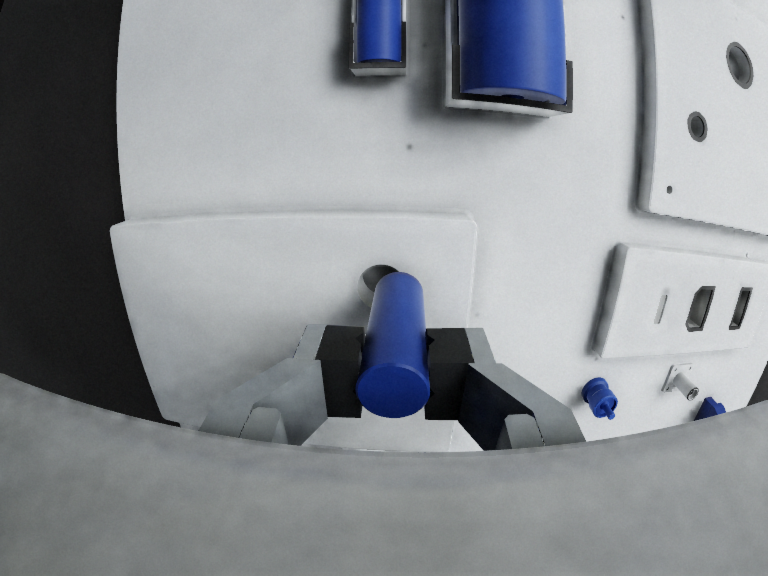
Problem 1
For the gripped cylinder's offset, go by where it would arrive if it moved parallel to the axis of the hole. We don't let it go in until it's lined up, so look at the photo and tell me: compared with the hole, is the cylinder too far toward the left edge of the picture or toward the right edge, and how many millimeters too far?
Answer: Toward the right edge, 6.2 mm

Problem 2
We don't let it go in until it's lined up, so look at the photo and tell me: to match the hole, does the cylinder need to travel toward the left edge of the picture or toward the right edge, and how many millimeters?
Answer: Toward the left edge, 6.2 mm

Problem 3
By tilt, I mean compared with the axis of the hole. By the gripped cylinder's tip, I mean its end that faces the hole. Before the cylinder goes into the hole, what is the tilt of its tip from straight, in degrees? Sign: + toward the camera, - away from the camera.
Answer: +3°

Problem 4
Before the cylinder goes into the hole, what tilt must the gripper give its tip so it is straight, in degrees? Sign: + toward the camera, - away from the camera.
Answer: -3°

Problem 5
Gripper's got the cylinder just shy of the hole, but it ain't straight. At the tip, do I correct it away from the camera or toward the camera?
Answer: Away
